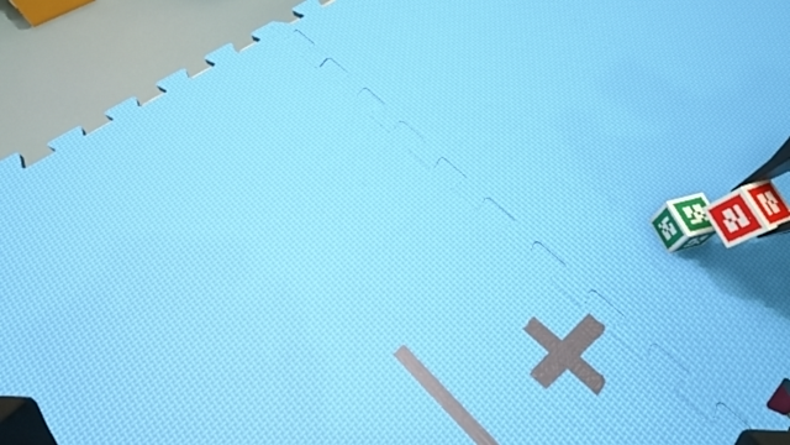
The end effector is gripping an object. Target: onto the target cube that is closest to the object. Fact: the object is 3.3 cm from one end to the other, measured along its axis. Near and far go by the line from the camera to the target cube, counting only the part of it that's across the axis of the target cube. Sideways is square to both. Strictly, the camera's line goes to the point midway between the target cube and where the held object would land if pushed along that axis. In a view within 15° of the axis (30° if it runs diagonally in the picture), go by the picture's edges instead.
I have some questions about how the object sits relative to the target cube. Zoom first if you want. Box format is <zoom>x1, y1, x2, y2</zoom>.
<zoom>600, 160, 750, 310</zoom>
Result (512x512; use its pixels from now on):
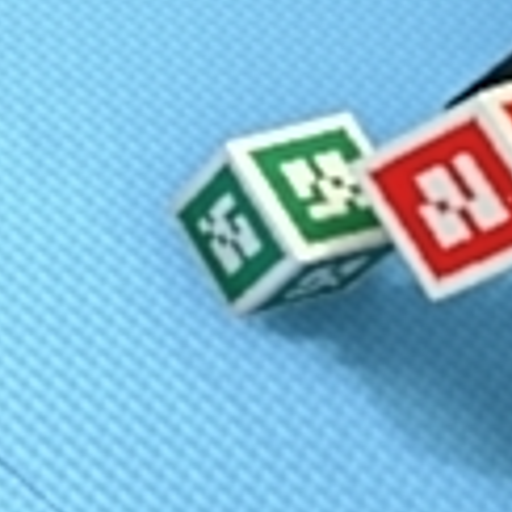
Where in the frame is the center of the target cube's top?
(325, 185)
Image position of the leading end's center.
(435, 215)
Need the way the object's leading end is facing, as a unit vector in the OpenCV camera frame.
[-0.28, 0.41, 0.87]
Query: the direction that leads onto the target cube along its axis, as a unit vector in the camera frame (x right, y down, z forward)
[-0.01, 0.49, 0.87]
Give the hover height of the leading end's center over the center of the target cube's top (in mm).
20.0 mm
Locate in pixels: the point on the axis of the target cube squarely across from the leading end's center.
(374, 140)
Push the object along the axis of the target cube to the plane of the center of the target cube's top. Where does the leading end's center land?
(383, 257)
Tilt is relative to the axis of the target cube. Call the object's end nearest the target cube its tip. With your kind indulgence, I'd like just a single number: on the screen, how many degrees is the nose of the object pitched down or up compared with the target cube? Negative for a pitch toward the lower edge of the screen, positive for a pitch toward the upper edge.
+12°
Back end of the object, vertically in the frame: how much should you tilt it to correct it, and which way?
12°, up
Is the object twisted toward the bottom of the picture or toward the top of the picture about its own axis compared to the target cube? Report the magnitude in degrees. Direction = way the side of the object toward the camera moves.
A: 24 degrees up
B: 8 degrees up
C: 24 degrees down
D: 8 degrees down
D
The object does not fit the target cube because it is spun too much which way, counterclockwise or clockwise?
counterclockwise
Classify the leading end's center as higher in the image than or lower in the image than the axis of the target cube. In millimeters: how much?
Lower, 19.7 mm
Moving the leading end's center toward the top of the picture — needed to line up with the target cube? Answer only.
Yes
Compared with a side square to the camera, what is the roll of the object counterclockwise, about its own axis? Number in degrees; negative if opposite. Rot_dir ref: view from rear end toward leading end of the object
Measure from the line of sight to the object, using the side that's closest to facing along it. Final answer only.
-3
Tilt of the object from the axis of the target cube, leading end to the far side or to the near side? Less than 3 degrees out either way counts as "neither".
Near side
